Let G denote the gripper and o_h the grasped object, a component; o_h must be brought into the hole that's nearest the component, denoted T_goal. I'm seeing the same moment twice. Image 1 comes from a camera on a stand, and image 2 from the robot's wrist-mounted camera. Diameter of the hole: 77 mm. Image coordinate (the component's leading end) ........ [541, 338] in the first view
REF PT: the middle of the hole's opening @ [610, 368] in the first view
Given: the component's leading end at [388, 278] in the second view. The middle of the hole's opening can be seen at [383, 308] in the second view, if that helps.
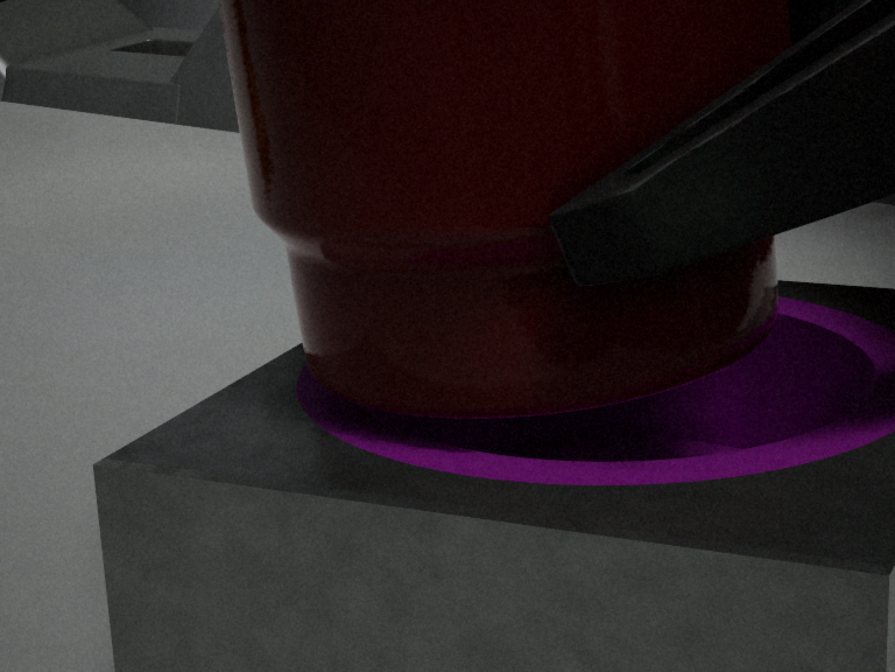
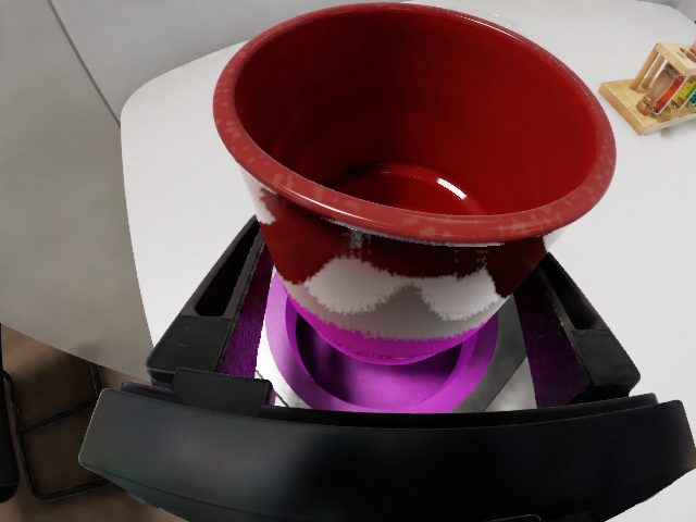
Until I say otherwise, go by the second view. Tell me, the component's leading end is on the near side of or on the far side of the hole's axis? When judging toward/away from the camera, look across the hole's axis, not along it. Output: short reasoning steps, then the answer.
The second view: bottom at [388, 278], hole at [383, 308]
The first view: bottom at [541, 338], hole at [610, 368]
Let g be the gap along the axis, d the offset away from the second view's camera, and s the offset to the right in the second view
s ≈ -0.5 mm
In the second view it looks 11.7 mm out along the axis: 0.32 g + 0.95 d + 0.01 s = 11.7
In the first view it looks 4.5 mm out along the axis: 0.95 g - 0.07 d + 0.3 s = 4.5
Solving: g = 5.7 mm, d = 10.4 mm
=> Far side
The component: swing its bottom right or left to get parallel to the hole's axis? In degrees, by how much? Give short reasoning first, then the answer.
Bottom at [388, 278]
50 mm back along its center line: [404, 191]
If it were straight, that would be at [401, 202]
The difference has a component of 1.3 px right
At about 3.77 px/mm, that's 1.3 / 3.77 = 0.3 mm
Its rear end leans asin(0.3 / 50) = 0° that way
=> 0 deg
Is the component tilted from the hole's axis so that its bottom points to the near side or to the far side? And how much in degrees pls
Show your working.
If it were straight, the component would be seen about 24° from end-on
It's seen about 28° from end-on
Its rear end leans 28 - 24 = 4° to the far side, so its bottom points to the near side
=> 4 deg to the near side
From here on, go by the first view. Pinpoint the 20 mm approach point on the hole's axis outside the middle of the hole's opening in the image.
[608, 237]
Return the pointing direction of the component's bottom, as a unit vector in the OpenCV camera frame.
[0.12, 0.95, 0.29]
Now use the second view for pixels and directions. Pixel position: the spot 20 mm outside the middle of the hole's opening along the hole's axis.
[387, 290]
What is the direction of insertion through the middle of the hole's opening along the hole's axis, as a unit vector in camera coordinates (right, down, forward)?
[0.03, 0.44, 0.90]
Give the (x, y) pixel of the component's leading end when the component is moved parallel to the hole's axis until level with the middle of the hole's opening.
[387, 284]
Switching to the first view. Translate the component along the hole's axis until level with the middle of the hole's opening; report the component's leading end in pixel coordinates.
[542, 375]
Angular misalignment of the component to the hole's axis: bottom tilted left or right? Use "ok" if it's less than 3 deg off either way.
Right
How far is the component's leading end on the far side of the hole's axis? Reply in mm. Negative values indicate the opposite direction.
-2.8
